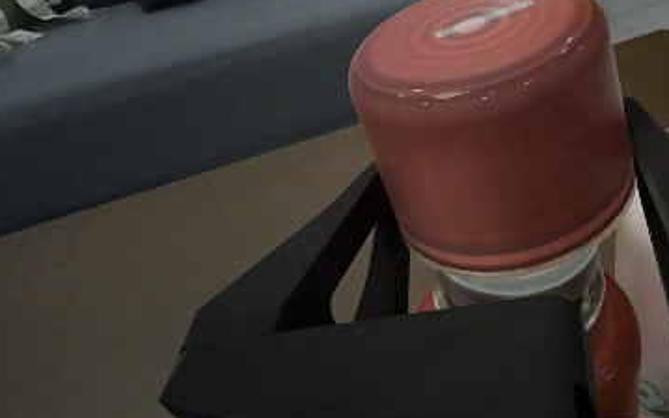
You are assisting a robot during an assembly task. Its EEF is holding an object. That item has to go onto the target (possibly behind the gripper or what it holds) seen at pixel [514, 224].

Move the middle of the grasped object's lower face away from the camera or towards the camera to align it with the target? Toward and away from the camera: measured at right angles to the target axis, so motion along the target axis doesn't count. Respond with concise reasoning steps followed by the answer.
Lower end at (515, 190), target at (514, 224)
Gap along the axis ≈ 24.9 mm
Pushed straight on, it lands at (520, 257)
Its miss has a component of 33.4 px towards the camera
Scale that way ≈ 2.39 px/mm
Offset = 33.4 / 2.39 = 14.0 mm
Final answer: away
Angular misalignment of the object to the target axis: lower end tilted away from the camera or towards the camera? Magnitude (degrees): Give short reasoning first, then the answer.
Lower end at (515, 190)
30 mm back along its center line: (489, 95)
If it were straight, that would be at (509, 93)
The difference has a component of 1.5 px away from the camera
At about 2.16 px/mm, that's 1.5 / 2.16 = 0.7 mm
Its top leans asin(0.7 / 30) = 1° that way, so its lower end points towards the camera
Final answer: towards, 1°
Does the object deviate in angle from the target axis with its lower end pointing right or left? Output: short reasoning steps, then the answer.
Lower end at (515, 190)
30 mm back along its center line: (489, 95)
If it were straight, that would be at (509, 93)
The difference has a component of 20.2 px left
At about 4.12 px/mm, that's 20.2 / 4.12 = 4.9 mm
Its top leans asin(4.9 / 30) = 9° that way, so its lower end points right
Final answer: right
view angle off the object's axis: 52°
